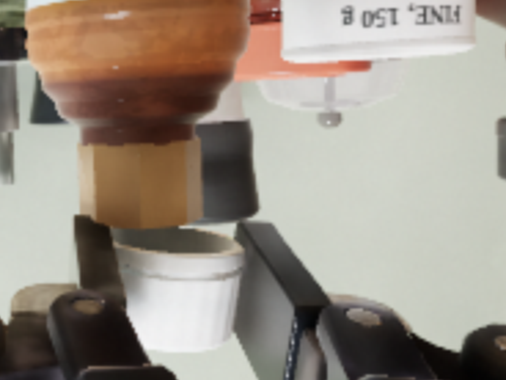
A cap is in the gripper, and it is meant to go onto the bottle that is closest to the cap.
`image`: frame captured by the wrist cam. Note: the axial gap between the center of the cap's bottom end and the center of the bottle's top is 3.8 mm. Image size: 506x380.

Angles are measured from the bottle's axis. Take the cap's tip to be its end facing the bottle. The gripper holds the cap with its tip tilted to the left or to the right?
The tip is tilted to the right.
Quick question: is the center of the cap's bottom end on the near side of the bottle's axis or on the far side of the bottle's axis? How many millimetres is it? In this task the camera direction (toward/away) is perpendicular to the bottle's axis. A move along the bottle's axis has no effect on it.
Unclear from this view: probably between 10.0 mm to the near side and 5.0 mm to the far side. I'd look again from closer, or from another side.
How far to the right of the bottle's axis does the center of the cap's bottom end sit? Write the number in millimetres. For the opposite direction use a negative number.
+5.5
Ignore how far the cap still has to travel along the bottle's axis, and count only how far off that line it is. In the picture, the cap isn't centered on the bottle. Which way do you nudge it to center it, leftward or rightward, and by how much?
Leftward, 5.5 mm
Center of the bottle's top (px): [140, 218]
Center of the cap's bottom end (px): [168, 238]
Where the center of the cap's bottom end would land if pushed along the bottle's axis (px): [168, 219]
